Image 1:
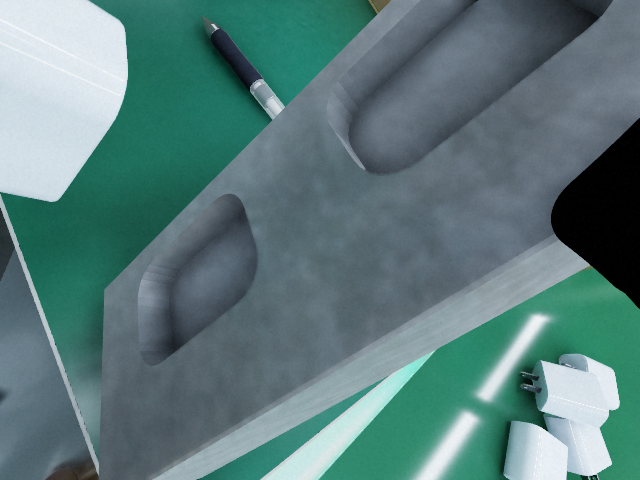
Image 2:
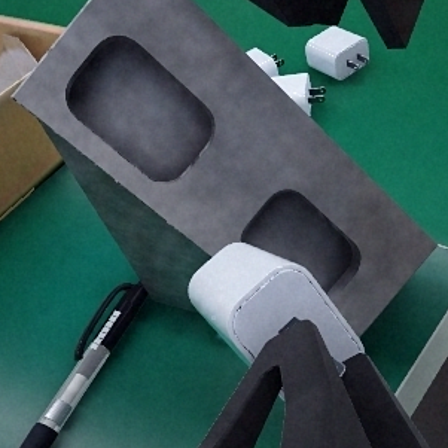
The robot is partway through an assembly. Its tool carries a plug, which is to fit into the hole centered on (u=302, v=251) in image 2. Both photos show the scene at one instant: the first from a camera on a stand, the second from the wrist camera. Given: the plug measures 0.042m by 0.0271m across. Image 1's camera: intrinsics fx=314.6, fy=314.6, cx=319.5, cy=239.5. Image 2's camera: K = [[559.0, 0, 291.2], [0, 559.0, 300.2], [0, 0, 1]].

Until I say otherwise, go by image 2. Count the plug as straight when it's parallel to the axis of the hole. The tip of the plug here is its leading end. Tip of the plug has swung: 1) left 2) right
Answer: 1
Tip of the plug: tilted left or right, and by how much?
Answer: Left by 9°
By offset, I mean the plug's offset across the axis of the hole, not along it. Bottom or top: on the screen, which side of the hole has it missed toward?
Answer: bottom
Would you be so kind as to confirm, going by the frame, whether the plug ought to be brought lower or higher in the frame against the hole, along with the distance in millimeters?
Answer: Higher, 12 mm
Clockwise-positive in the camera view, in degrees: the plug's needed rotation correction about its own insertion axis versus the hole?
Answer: -11°
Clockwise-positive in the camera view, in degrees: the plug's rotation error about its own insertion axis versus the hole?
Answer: 11°
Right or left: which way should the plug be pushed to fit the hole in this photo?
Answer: It should be pushed to the right.
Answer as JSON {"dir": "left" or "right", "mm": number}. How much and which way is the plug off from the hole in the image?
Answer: {"dir": "left", "mm": 27}
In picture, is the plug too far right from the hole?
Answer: No
